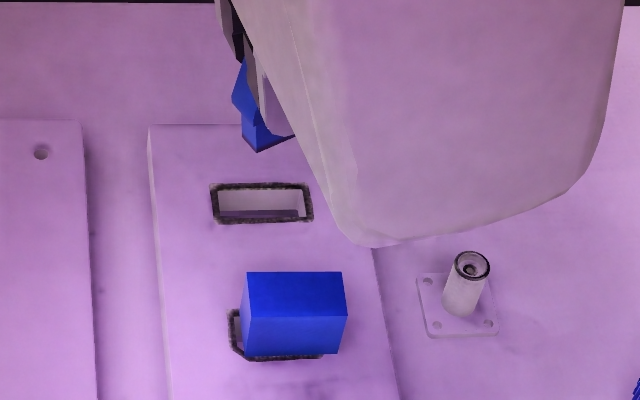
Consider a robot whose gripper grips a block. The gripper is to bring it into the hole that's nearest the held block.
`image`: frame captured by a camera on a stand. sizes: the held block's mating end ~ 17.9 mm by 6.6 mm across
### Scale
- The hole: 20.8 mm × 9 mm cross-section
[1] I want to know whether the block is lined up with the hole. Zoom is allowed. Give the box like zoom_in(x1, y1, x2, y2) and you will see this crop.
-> zoom_in(160, 80, 380, 300)
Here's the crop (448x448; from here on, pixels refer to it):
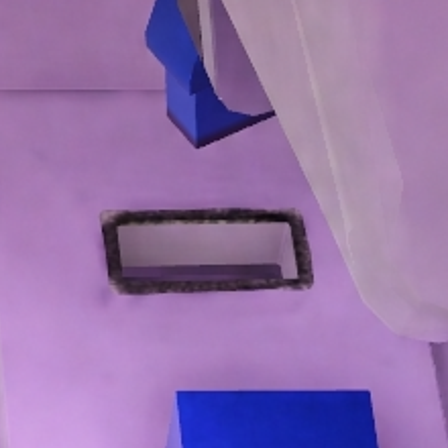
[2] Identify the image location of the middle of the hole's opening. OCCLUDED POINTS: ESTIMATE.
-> (207, 250)
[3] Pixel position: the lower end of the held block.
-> (252, 102)
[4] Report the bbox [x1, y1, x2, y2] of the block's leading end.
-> [166, 55, 338, 151]
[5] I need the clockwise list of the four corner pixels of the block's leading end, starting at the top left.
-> (166, 116), (307, 55), (338, 89), (196, 151)
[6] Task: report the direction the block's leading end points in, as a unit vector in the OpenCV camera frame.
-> [0.01, 0.69, 0.72]
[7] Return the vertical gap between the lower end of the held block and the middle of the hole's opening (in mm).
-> 30.2 mm
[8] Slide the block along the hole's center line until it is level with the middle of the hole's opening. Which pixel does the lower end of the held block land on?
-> (219, 272)
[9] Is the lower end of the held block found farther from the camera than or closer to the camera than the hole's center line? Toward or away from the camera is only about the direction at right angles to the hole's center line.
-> closer
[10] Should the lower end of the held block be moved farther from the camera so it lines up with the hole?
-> yes
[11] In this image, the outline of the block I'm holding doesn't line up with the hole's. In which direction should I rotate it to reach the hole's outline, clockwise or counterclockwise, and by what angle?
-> Clockwise, 24°.
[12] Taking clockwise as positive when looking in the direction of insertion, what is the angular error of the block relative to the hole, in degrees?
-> -24°
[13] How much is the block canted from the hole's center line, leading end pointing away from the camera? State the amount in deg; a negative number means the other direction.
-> -5
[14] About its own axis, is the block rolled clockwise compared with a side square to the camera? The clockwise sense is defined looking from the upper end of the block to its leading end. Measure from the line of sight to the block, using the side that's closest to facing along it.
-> no
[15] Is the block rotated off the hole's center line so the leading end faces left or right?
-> right
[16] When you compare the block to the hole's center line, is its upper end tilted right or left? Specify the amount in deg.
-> left, 10°
